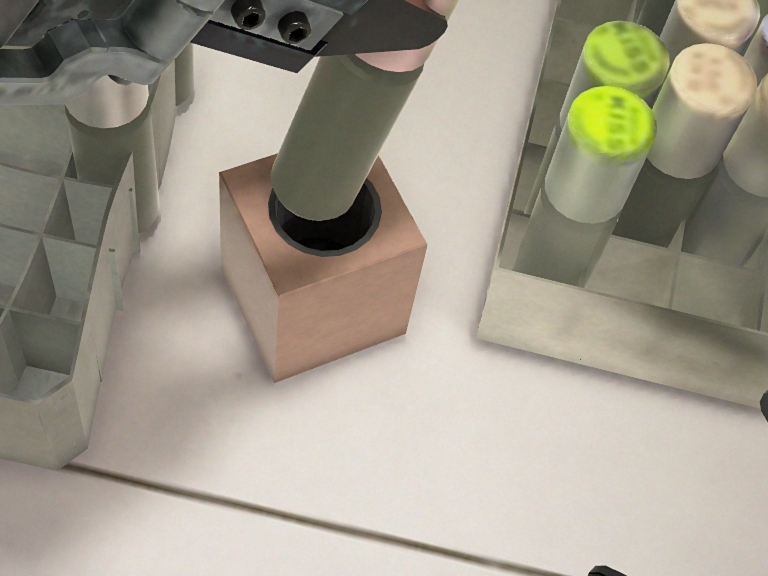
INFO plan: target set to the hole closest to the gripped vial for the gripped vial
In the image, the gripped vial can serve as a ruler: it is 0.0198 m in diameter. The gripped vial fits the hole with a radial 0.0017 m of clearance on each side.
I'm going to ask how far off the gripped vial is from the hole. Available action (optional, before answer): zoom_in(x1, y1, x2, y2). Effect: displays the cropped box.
zoom_in(140, 0, 500, 360)
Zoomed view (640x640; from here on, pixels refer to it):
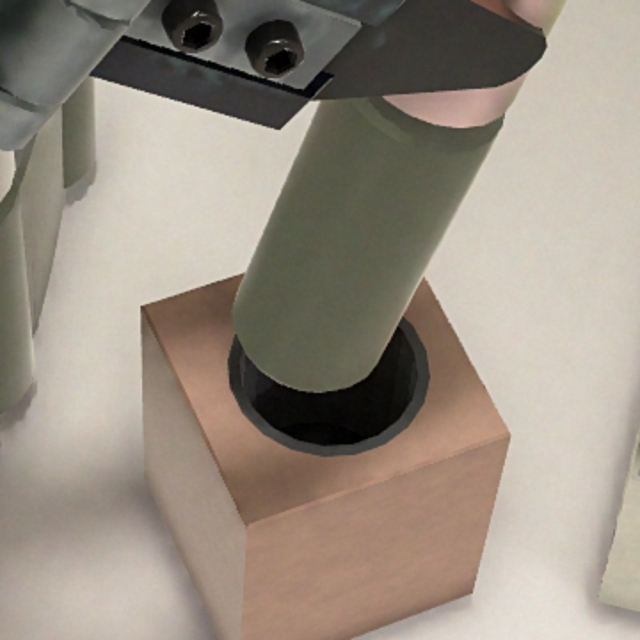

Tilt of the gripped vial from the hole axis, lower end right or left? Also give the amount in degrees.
14 degrees left

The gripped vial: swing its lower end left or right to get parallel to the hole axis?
Right

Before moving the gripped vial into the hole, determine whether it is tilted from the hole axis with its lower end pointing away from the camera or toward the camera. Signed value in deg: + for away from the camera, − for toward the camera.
-7

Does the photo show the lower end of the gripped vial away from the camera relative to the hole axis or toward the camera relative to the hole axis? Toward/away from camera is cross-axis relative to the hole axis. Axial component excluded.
Toward
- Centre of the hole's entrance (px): [329, 369]
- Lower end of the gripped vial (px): [302, 336]
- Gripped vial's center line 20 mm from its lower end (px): [350, 237]
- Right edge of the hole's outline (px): [418, 378]
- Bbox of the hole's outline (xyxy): [240, 295, 416, 445]
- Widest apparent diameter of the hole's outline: 177 px
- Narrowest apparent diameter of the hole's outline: 149 px
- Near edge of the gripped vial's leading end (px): [299, 396]
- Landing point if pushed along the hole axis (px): [299, 371]
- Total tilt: 15 degrees
